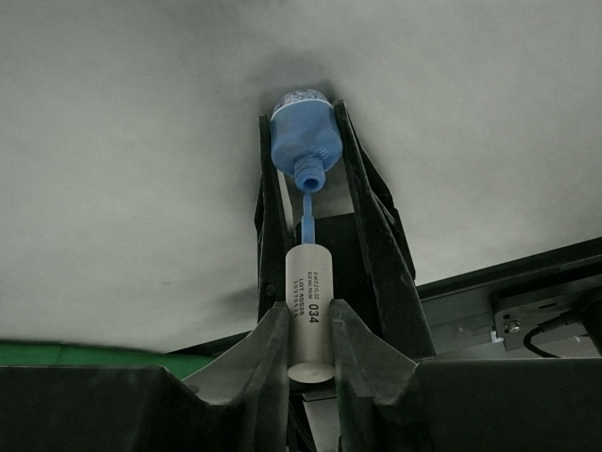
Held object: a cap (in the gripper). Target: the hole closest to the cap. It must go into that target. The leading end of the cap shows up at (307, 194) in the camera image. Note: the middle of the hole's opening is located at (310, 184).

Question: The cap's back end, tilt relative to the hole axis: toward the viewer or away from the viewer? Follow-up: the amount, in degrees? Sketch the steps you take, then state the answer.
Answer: If it were straight, the cap would be seen about 47° from end-on
It's seen about 43° from end-on
Its back end leans 47 - 43 = 4° toward the viewer, so its leading end points away from the viewer
Answer: toward, 4 deg
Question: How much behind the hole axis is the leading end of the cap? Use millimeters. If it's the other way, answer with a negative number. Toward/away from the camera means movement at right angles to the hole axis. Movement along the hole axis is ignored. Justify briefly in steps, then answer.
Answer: Leading end at (307, 194), hole at (310, 184)
Gap along the axis ≈ 1.5 mm
Pushed straight in, it lands at (306, 191)
Its miss has a component of 6.8 px away from the viewer
Scale that way ≈ 1.65 px/mm
Offset = 6.8 / 1.65 = 4.1 mm
Answer: 4.1
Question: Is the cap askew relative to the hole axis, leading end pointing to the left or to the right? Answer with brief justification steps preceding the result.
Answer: Leading end at (307, 194)
50 mm back along its center line: (309, 294)
If it were straight, that would be at (320, 299)
The difference has a component of 10.4 px to the left
At about 2.91 px/mm, that's 10.4 / 2.91 = 3.6 mm
Its back end leans asin(3.6 / 50) = 4° that way, so its leading end points to the right
Answer: right
